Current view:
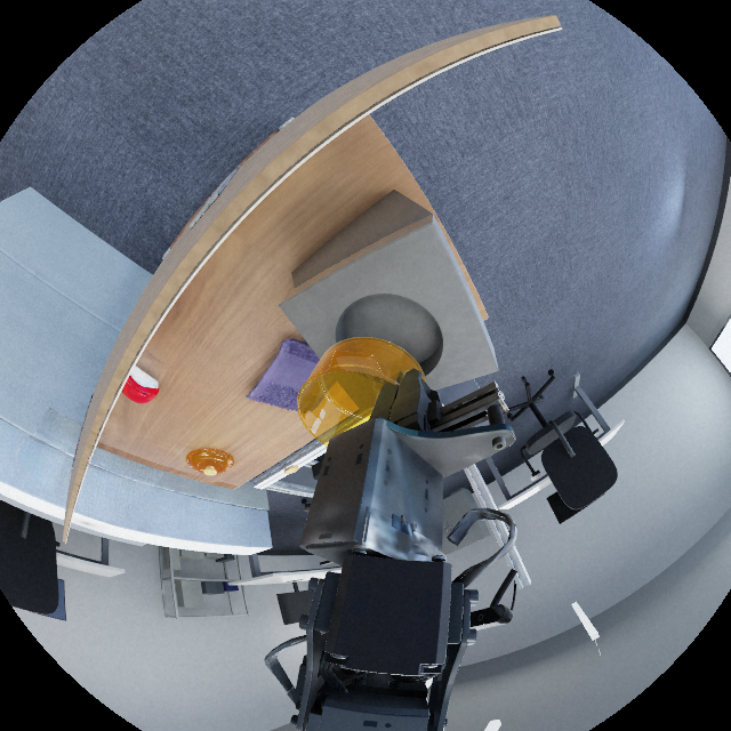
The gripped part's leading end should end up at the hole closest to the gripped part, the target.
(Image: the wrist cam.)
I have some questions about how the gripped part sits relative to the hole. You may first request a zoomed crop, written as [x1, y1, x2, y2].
[260, 270, 480, 490]
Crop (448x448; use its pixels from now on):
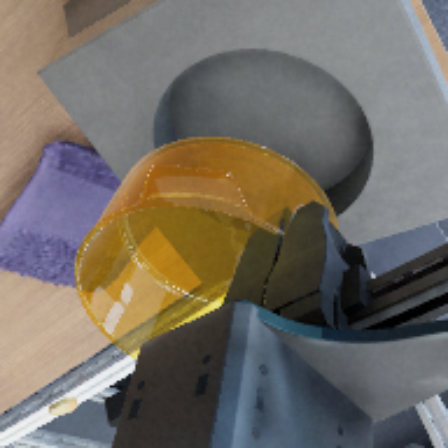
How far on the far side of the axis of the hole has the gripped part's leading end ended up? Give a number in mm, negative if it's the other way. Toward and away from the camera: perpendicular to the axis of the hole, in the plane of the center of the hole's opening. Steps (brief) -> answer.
Leading end at [226, 230], hole at [260, 150]
Gap along the axis ≈ 26.8 mm
Pushed straight in, it lands at [240, 184]
Its miss has a component of 38.2 px further from the camera
Scale that way ≈ 2.08 px/mm
Offset = 38.2 / 2.08 = 18.4 mm
=> +18.4
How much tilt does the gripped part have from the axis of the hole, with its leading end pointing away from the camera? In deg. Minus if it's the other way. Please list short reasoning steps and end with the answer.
Leading end at [226, 230]
30 mm back along its center line: [207, 289]
If it were straight, that would be at [207, 291]
The difference has a component of 2.0 px nearer to the camera
At about 2.0 px/mm, that's 2.0 / 2.0 = 1.0 mm
Its rear end leans asin(1.0 / 30) = 2° that way, so its leading end points further from the camera
=> +2
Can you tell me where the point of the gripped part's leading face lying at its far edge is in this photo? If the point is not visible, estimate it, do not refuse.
[206, 300]
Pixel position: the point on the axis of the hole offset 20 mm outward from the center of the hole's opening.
[251, 183]
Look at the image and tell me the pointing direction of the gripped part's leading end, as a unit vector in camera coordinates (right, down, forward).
[0.21, -0.59, 0.78]
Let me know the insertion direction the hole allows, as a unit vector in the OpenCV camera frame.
[0.21, -0.62, 0.76]
